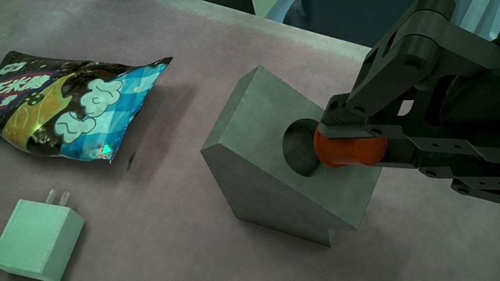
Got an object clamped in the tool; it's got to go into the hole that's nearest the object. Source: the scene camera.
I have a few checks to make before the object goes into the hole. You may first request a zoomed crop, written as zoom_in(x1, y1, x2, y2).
zoom_in(230, 30, 410, 210)
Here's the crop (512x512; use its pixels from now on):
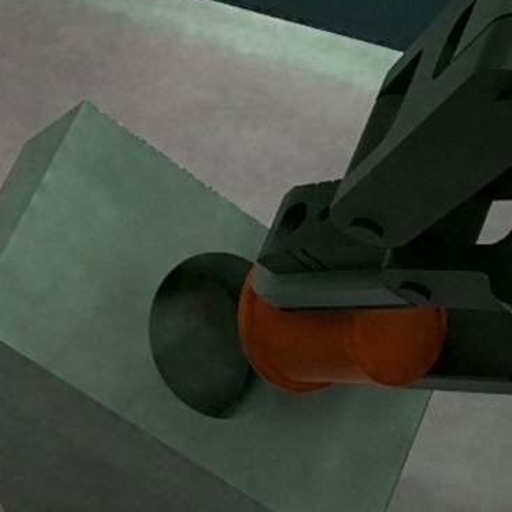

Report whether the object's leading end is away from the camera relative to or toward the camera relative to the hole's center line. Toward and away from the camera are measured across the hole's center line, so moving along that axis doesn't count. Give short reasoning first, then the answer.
Leading end at (302, 313), hole at (223, 334)
Gap along the axis ≈ 5.4 mm
Pushed straight in, it lands at (287, 317)
Its miss has a component of 65.5 px away from the camera
Scale that way ≈ 4.29 px/mm
Offset = 65.5 / 4.29 = 15.3 mm
Final answer: Away

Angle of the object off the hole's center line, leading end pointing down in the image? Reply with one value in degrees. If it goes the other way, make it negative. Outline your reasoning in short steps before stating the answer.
Leading end at (302, 313)
20 mm back along its center line: (369, 322)
If it were straight, that would be at (364, 297)
The difference has a component of 26.0 px down in the image
At about 5.49 px/mm, that's 26.0 / 5.49 = 4.7 mm
Its back end leans asin(4.7 / 20) = 14° that way, so its leading end points up in the image
Final answer: -14

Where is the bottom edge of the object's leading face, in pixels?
(312, 389)

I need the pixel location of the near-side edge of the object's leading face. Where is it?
(236, 330)

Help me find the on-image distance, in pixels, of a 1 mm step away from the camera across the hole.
4.4

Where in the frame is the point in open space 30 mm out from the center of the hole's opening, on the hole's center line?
(311, 311)

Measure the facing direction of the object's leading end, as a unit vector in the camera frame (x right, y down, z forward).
[-0.44, -0.08, 0.89]

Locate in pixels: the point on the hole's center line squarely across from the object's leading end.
(238, 331)

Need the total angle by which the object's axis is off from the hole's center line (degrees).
14°

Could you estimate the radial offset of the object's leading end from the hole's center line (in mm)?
15.3 mm
